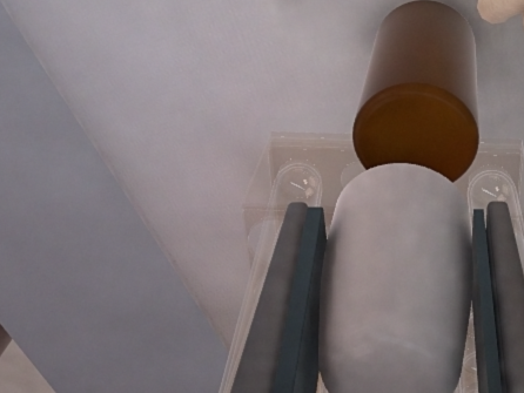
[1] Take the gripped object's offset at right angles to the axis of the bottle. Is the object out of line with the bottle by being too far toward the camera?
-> No
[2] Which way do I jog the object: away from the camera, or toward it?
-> toward
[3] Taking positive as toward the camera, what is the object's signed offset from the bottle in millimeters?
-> -3.0 mm
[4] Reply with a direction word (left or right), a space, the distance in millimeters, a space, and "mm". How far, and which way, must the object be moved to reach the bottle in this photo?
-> right 1.8 mm
